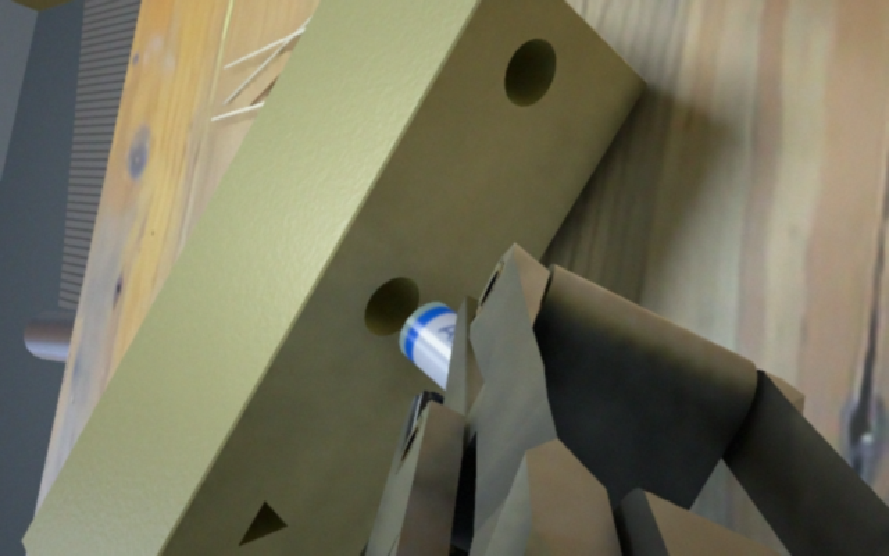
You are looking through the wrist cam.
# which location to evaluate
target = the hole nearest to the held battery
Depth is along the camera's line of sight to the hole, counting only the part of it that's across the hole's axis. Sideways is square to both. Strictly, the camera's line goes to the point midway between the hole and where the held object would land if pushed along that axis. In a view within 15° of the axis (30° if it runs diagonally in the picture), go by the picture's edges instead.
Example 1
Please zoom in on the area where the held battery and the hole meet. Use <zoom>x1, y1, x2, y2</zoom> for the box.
<zoom>340, 270, 480, 410</zoom>
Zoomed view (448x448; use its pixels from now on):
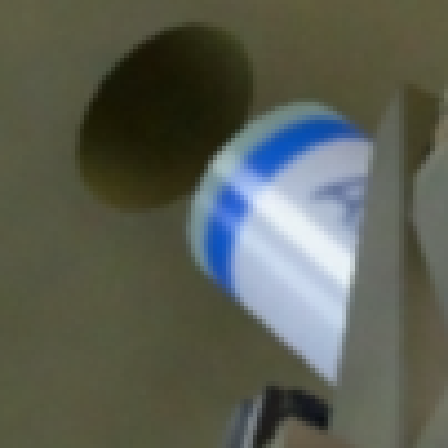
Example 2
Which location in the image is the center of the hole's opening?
[167, 119]
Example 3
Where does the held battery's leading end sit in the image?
[267, 189]
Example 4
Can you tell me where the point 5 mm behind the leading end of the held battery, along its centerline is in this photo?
[312, 226]
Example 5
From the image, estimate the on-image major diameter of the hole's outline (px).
214 px
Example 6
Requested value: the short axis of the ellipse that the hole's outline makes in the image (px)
144 px
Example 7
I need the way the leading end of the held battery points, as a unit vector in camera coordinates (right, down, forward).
[-0.61, -0.46, 0.65]
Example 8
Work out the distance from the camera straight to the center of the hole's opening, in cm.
19.0 cm
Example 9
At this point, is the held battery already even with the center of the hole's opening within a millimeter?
no
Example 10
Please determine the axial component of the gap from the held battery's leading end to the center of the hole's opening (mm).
8.4 mm
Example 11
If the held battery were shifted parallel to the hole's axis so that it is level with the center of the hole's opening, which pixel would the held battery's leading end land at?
[197, 131]
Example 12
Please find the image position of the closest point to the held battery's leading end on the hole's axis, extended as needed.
[237, 178]
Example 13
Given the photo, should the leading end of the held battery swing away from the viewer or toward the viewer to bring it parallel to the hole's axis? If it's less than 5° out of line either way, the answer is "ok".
ok
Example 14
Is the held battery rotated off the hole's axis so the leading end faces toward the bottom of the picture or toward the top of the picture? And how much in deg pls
0°
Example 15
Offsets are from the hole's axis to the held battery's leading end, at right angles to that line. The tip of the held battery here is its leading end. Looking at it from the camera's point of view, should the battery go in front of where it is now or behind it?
front
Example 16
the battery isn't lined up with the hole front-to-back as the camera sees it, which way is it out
back, away from the camera
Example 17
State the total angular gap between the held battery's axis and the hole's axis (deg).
1°
